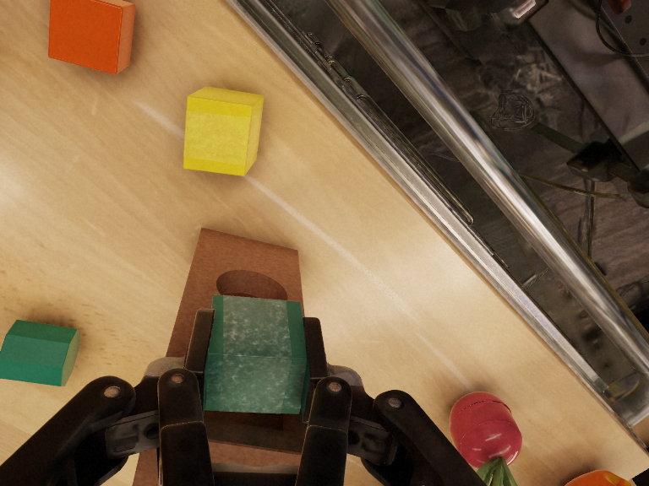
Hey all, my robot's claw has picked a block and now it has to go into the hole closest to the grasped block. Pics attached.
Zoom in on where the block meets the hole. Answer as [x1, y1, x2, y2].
[130, 300, 310, 480]
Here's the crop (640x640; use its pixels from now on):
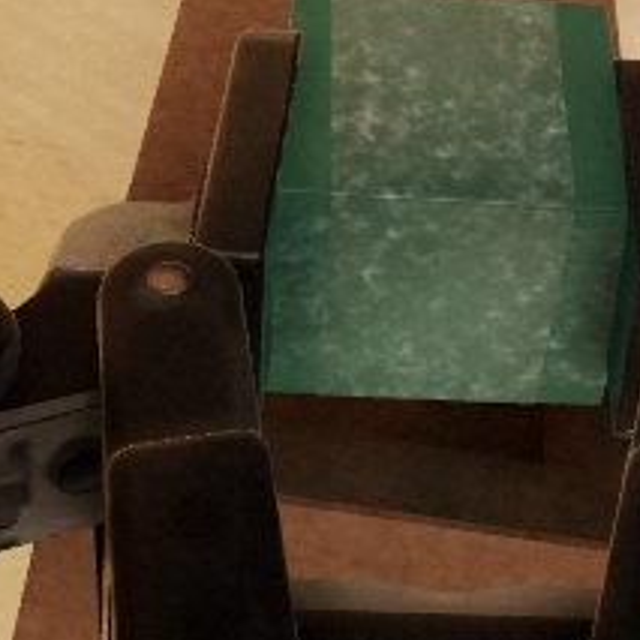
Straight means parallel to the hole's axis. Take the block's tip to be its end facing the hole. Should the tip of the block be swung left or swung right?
It should be swung left.
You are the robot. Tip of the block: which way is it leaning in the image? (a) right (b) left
a
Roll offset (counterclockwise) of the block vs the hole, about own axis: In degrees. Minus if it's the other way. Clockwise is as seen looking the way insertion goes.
+2
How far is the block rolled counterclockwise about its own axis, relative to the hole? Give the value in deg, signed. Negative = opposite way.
+2
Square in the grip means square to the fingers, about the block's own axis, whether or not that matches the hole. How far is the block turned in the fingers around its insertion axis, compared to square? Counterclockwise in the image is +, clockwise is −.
2°
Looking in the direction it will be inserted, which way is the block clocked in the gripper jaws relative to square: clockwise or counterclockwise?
Counterclockwise
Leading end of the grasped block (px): (428, 277)
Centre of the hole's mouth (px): (415, 303)
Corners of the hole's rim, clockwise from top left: (265, 157), (573, 215), (587, 470), (219, 412)
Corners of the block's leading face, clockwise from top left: (276, 161), (575, 180), (601, 409), (247, 395)
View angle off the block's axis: 50°
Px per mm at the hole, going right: 8.6
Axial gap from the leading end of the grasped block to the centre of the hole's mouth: 6.0 mm
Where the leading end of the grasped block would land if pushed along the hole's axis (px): (415, 316)
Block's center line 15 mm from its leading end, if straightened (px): (461, 175)
